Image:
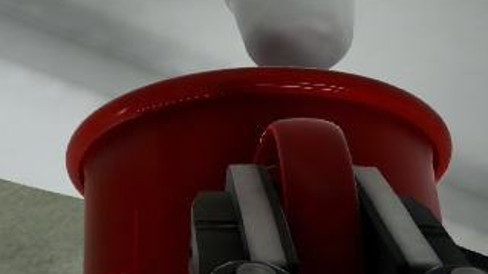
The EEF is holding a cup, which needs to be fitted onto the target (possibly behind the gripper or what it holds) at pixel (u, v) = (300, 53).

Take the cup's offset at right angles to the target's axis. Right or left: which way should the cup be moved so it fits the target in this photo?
right
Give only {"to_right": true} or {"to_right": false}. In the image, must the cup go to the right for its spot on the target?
{"to_right": true}
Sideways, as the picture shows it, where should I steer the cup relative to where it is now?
Further right
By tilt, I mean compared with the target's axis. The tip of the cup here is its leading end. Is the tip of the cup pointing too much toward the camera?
Yes
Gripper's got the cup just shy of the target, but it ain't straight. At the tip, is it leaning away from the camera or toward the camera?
Toward
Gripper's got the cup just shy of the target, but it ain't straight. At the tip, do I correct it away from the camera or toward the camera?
Away
